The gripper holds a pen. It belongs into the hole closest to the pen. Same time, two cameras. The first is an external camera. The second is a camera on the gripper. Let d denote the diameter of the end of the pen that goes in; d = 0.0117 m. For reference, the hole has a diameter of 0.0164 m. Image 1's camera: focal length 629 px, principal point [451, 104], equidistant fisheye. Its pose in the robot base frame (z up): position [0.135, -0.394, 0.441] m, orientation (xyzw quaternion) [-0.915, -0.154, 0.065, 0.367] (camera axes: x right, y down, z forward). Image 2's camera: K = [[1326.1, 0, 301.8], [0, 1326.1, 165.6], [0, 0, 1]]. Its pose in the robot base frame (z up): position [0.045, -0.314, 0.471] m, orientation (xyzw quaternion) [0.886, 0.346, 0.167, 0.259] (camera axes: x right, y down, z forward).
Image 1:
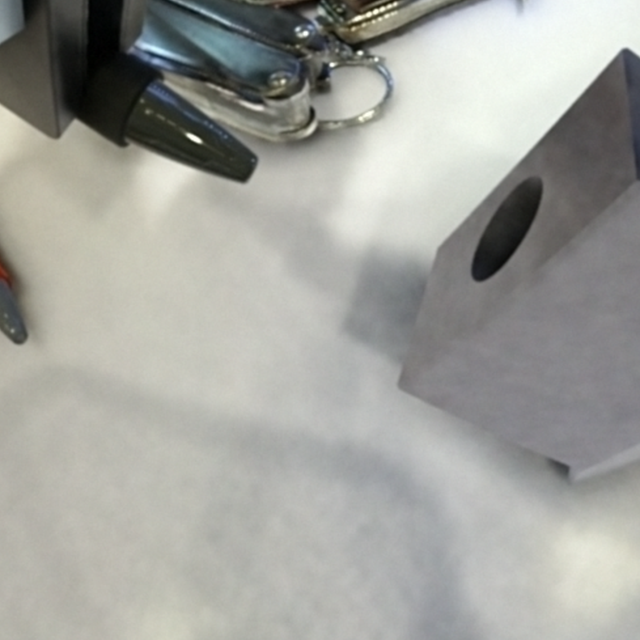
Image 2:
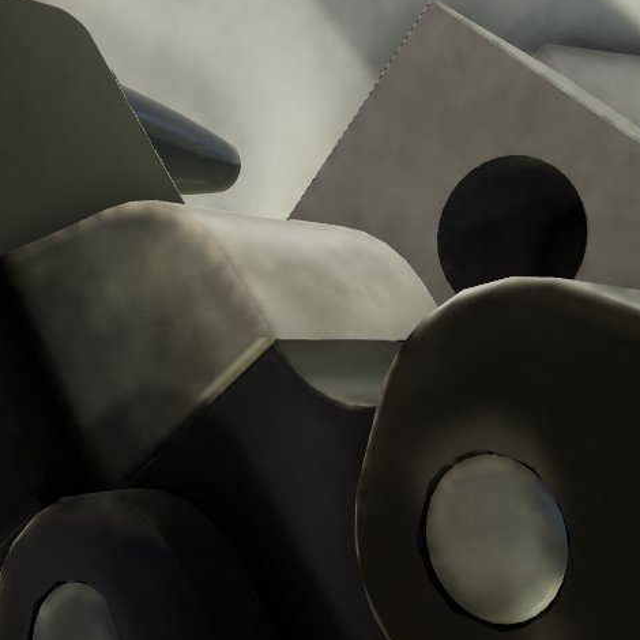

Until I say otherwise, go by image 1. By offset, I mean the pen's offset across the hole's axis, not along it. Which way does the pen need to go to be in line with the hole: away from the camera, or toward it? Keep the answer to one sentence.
It needs to go toward the camera.
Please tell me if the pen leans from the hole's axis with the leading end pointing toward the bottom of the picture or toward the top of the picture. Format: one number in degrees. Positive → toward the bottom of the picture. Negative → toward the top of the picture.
-4
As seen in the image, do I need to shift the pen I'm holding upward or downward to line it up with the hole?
upward
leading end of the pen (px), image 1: [253, 171]
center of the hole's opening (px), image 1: [505, 228]
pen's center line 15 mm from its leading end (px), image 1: [156, 117]
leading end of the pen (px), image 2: [225, 168]
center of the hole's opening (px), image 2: [509, 235]
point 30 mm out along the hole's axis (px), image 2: [349, 182]
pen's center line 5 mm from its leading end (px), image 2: [185, 157]
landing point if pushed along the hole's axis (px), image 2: [412, 224]
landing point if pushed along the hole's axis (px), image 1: [459, 295]
